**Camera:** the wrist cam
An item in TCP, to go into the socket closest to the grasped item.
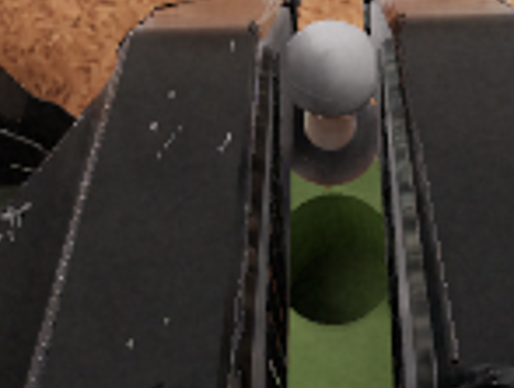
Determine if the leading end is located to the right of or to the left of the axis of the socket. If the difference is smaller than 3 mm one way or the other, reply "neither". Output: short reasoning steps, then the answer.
Leading end at (327, 190), socket at (333, 257)
Gap along the axis ≈ 15.9 mm
Pushed straight in, it lands at (342, 259)
Its miss has a component of 7.8 px right
Scale that way ≈ 10.85 px/mm
Offset = 7.8 / 10.85 = 0.7 mm
Answer: neither
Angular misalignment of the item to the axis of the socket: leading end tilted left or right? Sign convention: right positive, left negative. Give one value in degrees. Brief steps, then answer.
Leading end at (327, 190)
20 mm back along its center line: (330, 85)
If it were straight, that would be at (304, 78)
The difference has a component of 24.0 px right
At about 14.09 px/mm, that's 24.0 / 14.09 = 1.7 mm
Its top leans asin(1.7 / 20) = 5° that way, so its leading end points left
Answer: -5
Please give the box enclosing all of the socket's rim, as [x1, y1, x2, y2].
[271, 194, 396, 324]
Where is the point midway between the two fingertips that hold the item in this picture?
(330, 16)
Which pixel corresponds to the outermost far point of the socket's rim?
(320, 195)
